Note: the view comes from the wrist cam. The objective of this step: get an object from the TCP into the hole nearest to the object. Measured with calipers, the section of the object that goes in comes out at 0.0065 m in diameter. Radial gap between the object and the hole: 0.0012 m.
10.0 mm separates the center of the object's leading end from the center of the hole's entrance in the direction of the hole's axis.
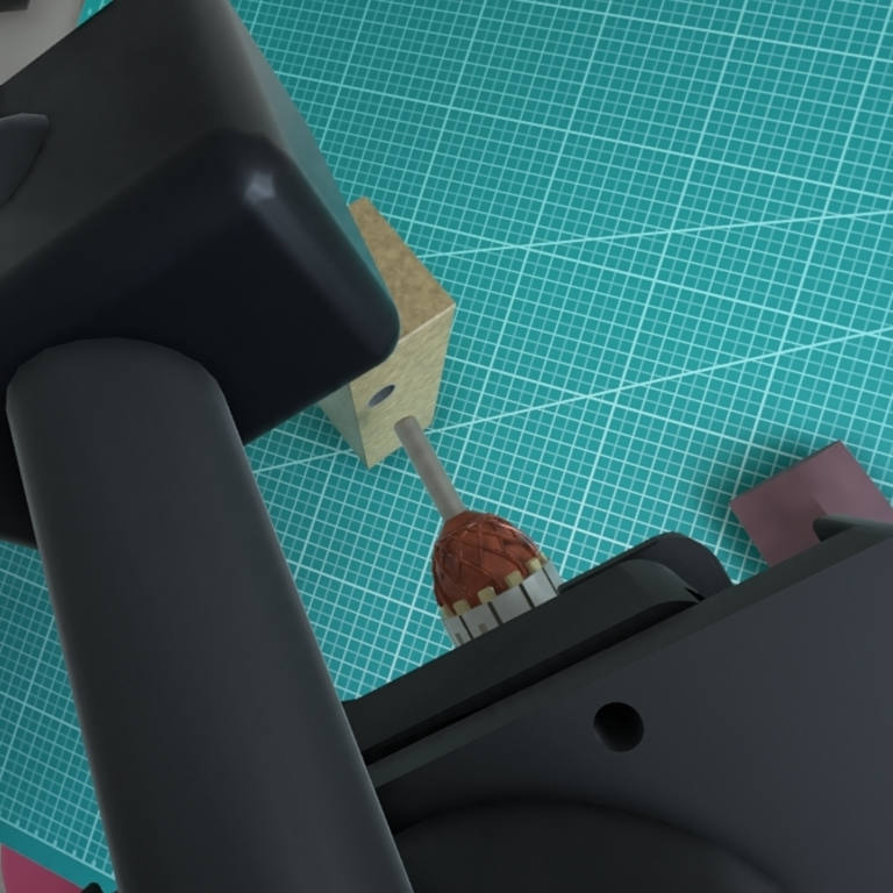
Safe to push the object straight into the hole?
Not yet. Tilt the object's back end 9 degrees to the right, pivoting on its leading end. Move the object 4 mm further from the camera. Then guide it straight in.
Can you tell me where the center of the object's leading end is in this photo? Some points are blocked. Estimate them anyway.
[403, 420]
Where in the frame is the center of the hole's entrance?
[381, 395]
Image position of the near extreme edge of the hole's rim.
[378, 391]
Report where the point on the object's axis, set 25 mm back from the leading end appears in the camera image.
[448, 503]
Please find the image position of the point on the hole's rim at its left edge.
[368, 405]
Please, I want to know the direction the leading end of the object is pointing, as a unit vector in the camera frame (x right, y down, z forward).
[-0.48, -0.87, 0.13]
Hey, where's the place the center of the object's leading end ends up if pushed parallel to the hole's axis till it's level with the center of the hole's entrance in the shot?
[380, 391]
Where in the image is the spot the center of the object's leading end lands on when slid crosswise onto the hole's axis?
[403, 423]
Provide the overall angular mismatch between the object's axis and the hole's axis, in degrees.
9
